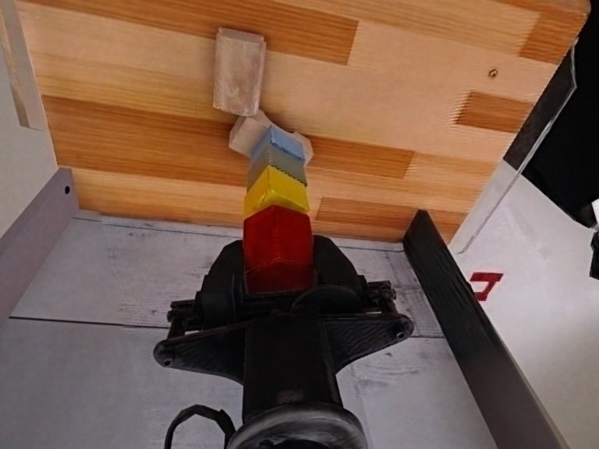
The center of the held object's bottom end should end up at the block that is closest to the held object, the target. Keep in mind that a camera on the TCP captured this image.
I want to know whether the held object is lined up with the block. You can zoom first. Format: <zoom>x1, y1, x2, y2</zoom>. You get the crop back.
<zoom>180, 160, 360, 340</zoom>
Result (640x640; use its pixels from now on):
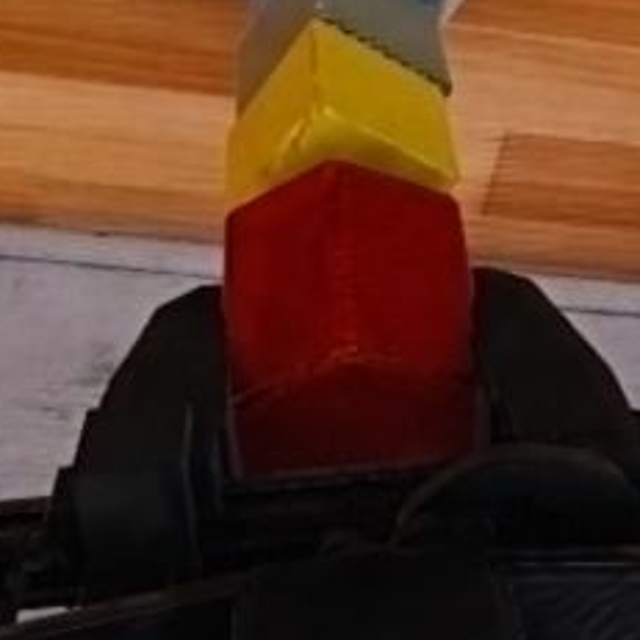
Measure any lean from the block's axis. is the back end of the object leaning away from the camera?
yes
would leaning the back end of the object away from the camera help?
no
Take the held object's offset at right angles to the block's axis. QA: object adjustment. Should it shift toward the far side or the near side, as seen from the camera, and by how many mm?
Near side, 5.9 mm
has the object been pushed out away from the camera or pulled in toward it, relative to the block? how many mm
pushed out away from the camera, 5.9 mm
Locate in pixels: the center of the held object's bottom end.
(345, 252)
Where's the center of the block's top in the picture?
(342, 206)
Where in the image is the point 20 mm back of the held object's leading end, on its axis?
(352, 343)
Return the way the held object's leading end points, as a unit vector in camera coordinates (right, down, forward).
[-0.10, -0.68, 0.72]
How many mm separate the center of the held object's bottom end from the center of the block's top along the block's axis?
4.9 mm
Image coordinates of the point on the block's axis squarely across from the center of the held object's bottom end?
(343, 224)
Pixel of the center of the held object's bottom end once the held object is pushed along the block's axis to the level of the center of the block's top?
(344, 234)
